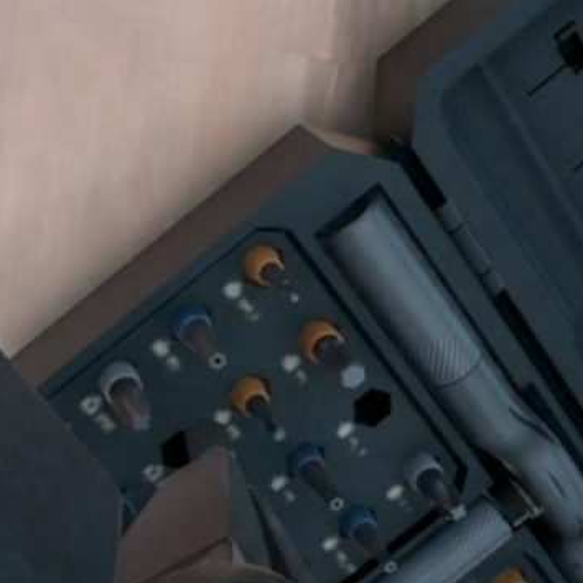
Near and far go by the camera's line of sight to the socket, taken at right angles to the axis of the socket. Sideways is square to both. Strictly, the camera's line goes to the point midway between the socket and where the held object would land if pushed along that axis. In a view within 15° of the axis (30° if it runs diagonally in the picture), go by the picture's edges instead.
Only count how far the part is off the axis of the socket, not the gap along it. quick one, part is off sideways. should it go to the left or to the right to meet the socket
to the left
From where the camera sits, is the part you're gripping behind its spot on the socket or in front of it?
In front
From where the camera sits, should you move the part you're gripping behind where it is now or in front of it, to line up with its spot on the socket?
Behind
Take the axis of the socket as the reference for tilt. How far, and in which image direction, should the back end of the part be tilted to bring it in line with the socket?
7° to the right
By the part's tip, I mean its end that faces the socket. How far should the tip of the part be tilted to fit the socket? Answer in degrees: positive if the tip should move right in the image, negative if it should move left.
-7°
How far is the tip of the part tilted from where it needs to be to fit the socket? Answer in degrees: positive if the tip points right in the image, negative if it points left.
+7°
